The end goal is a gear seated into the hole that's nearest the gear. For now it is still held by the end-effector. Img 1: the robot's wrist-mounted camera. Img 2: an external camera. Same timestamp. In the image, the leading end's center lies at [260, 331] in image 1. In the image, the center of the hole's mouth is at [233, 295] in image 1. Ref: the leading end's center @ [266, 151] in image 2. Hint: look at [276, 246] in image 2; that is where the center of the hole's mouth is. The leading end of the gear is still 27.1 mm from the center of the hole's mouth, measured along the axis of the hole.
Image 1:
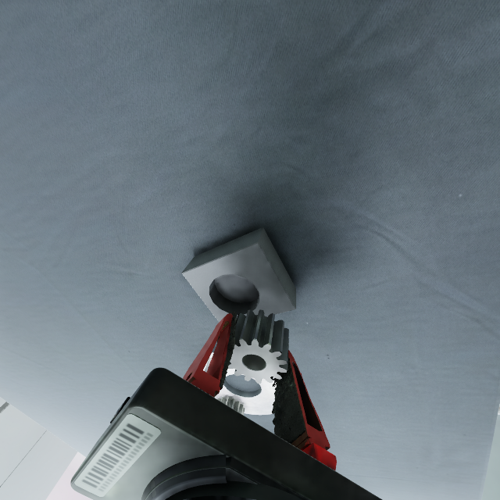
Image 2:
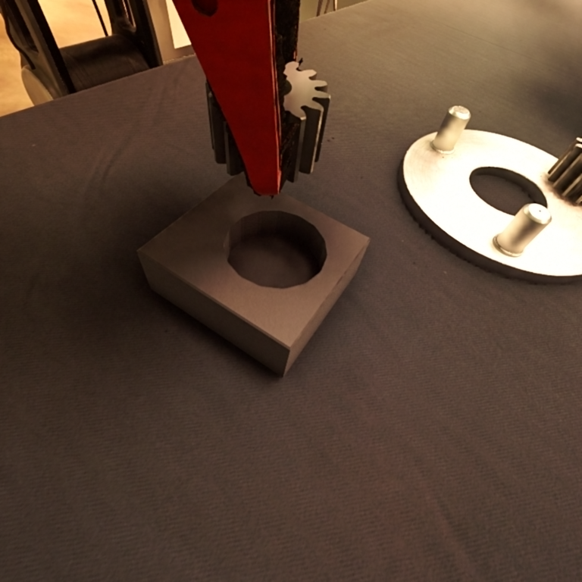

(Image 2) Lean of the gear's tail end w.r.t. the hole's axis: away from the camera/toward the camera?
toward
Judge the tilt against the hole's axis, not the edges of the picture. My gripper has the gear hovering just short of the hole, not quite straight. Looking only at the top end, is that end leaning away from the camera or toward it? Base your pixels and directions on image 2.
Toward the camera.
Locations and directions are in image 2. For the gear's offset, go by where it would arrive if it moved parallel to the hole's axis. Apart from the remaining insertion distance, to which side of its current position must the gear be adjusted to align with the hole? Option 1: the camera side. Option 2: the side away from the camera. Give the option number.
1
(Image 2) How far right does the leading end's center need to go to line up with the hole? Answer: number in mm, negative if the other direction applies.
7.4
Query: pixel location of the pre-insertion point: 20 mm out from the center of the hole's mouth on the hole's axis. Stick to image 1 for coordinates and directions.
[227, 313]
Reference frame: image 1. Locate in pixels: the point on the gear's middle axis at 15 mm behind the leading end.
[256, 348]
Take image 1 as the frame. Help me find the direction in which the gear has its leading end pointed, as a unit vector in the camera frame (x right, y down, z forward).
[0.19, -0.46, 0.87]
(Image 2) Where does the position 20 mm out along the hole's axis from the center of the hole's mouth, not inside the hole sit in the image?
[280, 210]
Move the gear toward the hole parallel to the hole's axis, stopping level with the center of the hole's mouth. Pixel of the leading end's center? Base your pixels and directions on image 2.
[263, 203]
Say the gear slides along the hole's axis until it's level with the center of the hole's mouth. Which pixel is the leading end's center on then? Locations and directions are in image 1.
[264, 305]
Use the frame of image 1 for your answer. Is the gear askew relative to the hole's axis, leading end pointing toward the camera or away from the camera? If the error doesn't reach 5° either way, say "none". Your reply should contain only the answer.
none
